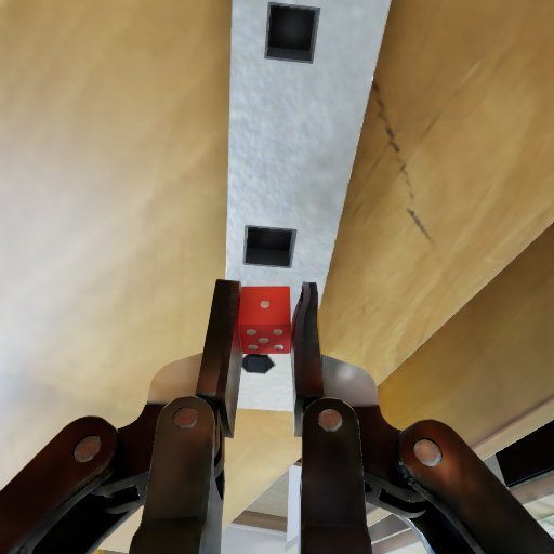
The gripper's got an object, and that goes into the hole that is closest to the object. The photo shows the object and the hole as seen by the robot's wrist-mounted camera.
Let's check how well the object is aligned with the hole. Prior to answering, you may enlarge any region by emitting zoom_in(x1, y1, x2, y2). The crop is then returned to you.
zoom_in(160, 200, 360, 400)
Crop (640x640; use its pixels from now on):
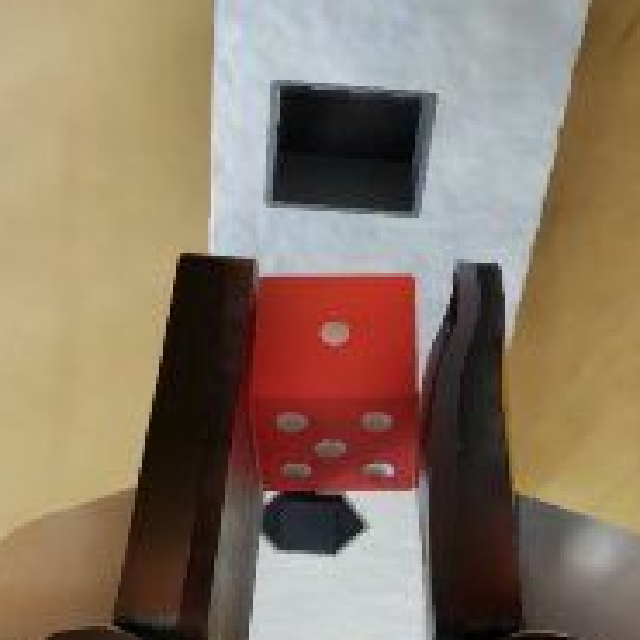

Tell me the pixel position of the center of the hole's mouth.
(348, 151)

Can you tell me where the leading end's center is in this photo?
(339, 323)

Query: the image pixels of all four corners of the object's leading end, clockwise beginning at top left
(258, 272), (415, 271), (415, 370), (269, 371)

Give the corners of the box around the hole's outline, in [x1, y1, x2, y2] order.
[271, 85, 430, 213]

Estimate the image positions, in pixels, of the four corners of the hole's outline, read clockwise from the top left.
(278, 85), (430, 98), (413, 213), (271, 201)

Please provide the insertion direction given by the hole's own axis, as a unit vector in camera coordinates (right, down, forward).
[0.02, -0.67, 0.74]

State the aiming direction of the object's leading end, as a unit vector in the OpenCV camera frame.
[0.01, -0.72, 0.69]

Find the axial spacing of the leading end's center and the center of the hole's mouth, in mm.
21.9

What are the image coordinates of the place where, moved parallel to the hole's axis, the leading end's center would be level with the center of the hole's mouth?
(347, 174)

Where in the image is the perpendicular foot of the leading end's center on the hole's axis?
(340, 299)

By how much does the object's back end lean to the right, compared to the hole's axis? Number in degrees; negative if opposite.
+1

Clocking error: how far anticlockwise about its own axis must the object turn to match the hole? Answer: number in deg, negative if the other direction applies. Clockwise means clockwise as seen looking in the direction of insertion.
-6

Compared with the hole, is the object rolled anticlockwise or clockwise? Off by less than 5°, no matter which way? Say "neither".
Anticlockwise

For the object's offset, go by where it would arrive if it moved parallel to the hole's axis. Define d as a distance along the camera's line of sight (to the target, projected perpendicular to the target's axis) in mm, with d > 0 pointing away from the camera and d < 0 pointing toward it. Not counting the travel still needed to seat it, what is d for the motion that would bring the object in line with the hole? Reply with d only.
-3.1

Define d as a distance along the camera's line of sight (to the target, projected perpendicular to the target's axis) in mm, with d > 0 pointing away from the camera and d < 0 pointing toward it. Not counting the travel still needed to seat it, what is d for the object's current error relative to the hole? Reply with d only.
3.1

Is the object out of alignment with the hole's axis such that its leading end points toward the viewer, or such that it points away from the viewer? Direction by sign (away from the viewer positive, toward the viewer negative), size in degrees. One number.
-4
